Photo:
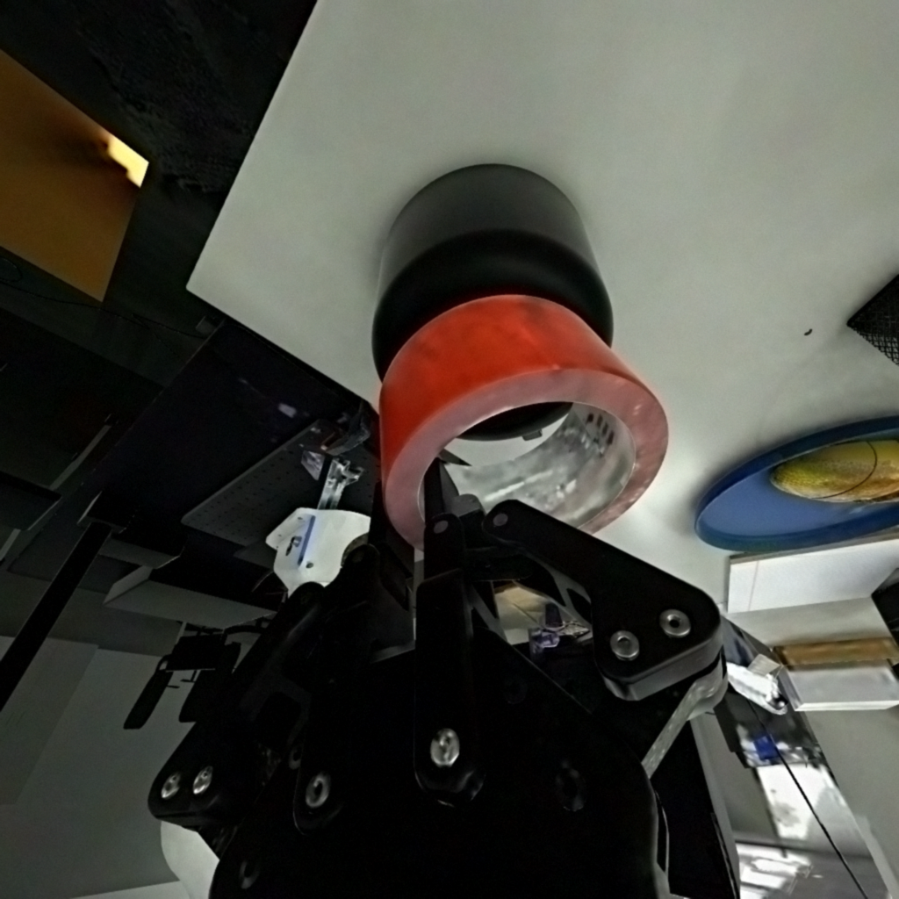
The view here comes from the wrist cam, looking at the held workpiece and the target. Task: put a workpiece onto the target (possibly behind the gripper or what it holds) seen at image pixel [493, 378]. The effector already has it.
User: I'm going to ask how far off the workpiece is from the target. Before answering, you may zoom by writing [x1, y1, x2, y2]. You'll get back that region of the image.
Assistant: [280, 190, 660, 570]
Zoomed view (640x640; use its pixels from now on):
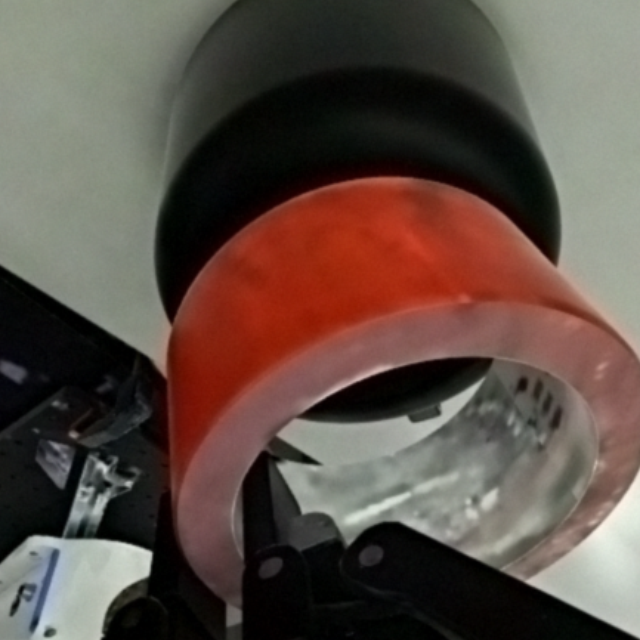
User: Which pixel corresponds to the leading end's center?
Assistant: (358, 364)
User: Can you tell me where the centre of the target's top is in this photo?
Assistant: (358, 318)
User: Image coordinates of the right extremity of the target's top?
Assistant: (507, 301)
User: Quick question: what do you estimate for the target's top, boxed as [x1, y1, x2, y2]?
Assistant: [215, 184, 507, 412]
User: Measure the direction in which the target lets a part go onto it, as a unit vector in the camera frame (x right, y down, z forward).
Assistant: [0.01, -0.78, 0.63]
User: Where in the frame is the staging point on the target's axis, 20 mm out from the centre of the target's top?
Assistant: (363, 368)
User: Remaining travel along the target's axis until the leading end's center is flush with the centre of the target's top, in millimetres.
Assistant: 19.8 mm
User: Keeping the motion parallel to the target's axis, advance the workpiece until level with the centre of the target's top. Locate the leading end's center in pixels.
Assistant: (354, 314)
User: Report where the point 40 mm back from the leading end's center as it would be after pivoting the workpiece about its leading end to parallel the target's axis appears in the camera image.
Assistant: (370, 491)
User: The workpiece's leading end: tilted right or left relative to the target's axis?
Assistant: Left
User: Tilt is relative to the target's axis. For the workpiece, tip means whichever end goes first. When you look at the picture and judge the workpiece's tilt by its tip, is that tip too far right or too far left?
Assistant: The tip is too far left.
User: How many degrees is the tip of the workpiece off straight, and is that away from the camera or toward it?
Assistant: 6°, away from the camera
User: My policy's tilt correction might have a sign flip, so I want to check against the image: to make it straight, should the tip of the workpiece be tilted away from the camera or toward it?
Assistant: The tip should be tilted toward the camera.
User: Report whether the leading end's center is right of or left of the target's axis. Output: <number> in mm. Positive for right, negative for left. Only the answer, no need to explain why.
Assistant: -1.1
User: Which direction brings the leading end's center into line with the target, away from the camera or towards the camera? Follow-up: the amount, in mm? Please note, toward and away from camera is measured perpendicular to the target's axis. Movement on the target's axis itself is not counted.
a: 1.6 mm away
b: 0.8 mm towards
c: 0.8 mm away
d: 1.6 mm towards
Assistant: a
